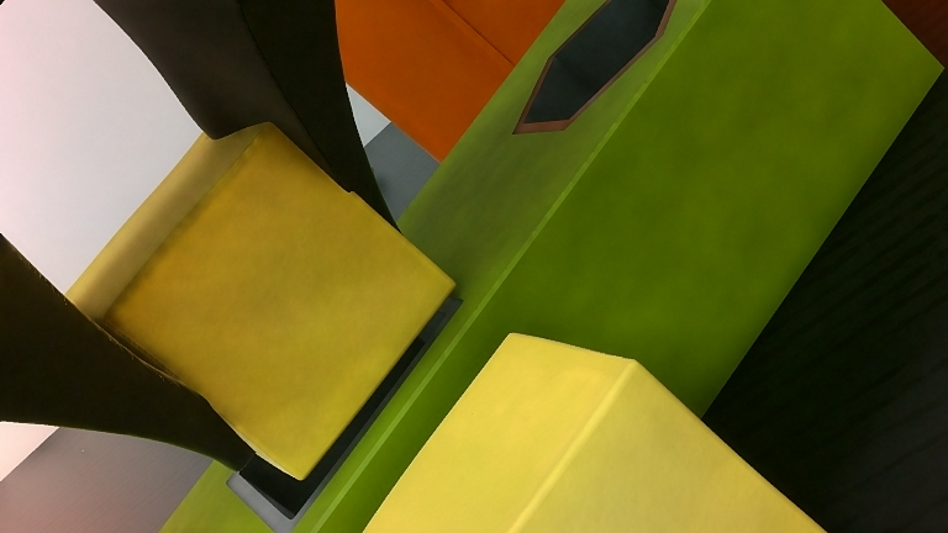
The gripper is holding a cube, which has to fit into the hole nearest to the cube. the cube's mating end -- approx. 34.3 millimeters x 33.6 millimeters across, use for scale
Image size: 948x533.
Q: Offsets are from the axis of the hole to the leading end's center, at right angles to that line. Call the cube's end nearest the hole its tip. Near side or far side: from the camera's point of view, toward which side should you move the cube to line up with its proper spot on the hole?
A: Far side
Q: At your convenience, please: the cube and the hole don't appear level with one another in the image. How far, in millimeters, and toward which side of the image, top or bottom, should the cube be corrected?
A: Toward the bottom, 4 mm
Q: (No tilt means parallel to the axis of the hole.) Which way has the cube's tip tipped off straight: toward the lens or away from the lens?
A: Away from the lens, by 4°.
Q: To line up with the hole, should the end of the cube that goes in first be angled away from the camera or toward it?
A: toward
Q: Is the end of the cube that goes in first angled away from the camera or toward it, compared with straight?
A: away
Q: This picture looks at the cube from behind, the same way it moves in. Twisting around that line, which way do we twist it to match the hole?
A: Clockwise.
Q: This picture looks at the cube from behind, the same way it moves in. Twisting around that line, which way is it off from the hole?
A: Counterclockwise.
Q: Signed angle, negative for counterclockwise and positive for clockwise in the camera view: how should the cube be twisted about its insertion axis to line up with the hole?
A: 2°
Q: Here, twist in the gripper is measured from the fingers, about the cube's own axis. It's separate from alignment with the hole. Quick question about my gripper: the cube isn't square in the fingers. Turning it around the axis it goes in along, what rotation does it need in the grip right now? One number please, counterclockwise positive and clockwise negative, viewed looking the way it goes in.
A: 2°
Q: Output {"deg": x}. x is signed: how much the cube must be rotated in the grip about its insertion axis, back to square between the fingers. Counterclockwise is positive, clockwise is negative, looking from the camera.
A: {"deg": 2}
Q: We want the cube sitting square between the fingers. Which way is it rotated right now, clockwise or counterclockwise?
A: Right now it's rotated clockwise, by 2°.
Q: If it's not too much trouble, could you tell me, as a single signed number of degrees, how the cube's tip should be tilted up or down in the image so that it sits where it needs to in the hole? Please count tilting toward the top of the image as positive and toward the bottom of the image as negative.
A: +2°
